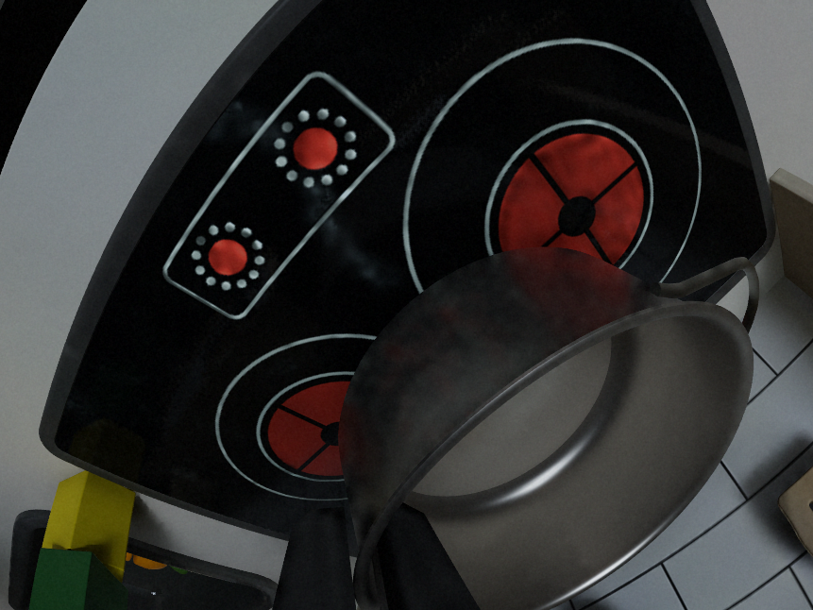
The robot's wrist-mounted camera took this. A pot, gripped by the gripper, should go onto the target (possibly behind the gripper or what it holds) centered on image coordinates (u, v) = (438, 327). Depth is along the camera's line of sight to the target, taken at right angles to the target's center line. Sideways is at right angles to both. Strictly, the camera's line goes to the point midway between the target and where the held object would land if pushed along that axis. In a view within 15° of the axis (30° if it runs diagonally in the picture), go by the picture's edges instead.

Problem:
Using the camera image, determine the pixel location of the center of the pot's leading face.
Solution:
(500, 399)
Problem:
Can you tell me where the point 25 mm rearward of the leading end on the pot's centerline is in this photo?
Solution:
(539, 450)
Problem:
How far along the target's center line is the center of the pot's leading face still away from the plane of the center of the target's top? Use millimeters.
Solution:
18 mm
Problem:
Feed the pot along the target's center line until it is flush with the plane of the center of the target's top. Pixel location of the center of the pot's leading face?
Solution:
(482, 364)
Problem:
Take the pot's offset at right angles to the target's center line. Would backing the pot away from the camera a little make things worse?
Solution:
Yes
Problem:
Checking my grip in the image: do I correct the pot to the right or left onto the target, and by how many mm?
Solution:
Left, 8 mm
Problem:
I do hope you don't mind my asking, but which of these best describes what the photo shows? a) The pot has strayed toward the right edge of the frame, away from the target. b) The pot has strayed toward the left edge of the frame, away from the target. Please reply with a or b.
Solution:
a
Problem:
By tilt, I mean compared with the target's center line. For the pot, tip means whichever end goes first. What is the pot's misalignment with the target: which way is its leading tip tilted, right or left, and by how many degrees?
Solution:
Left, 8 degrees
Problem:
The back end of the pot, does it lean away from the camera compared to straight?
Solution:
No
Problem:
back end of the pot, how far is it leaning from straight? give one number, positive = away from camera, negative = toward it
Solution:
-3°
